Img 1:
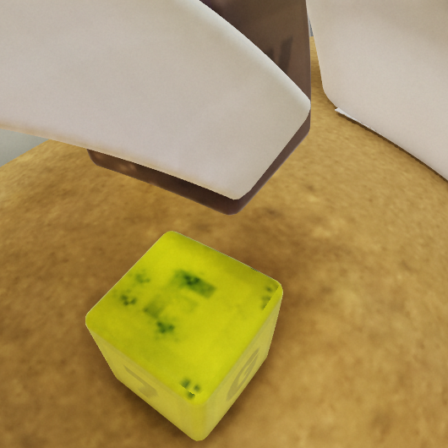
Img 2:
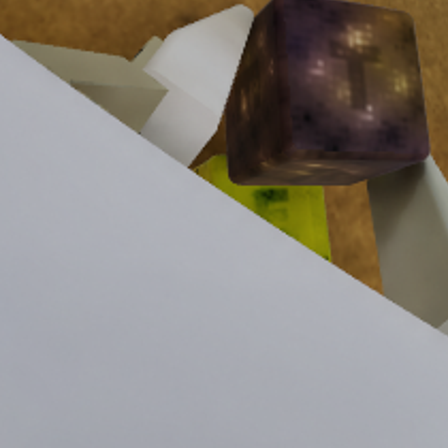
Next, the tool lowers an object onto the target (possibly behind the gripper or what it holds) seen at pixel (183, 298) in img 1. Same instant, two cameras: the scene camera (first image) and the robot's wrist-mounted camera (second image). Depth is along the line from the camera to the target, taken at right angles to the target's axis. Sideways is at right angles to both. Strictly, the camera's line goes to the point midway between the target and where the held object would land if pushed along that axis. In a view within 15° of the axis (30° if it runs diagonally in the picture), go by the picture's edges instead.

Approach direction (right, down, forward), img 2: [-0.48, 0.22, 0.85]

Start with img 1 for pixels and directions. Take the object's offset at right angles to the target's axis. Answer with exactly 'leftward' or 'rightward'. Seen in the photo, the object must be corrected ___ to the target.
leftward

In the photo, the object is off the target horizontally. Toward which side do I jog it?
The left side
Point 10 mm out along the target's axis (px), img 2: (289, 207)
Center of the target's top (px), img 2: (275, 212)
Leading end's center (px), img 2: (287, 118)
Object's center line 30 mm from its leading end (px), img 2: (344, 83)

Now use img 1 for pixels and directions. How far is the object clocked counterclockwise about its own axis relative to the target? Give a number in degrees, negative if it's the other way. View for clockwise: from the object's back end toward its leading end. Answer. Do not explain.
-2
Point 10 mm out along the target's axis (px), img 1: (178, 270)
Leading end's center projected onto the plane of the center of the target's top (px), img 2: (250, 141)

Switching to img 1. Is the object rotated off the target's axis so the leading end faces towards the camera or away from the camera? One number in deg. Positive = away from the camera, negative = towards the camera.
0

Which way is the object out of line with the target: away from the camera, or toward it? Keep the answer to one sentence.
It is out of line away from the camera.
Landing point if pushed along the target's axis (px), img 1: (213, 232)
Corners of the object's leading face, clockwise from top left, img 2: (220, 48), (340, 61), (351, 186), (226, 185)
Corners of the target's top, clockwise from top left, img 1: (168, 225), (285, 282), (197, 401), (80, 315)
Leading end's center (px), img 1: (204, 146)
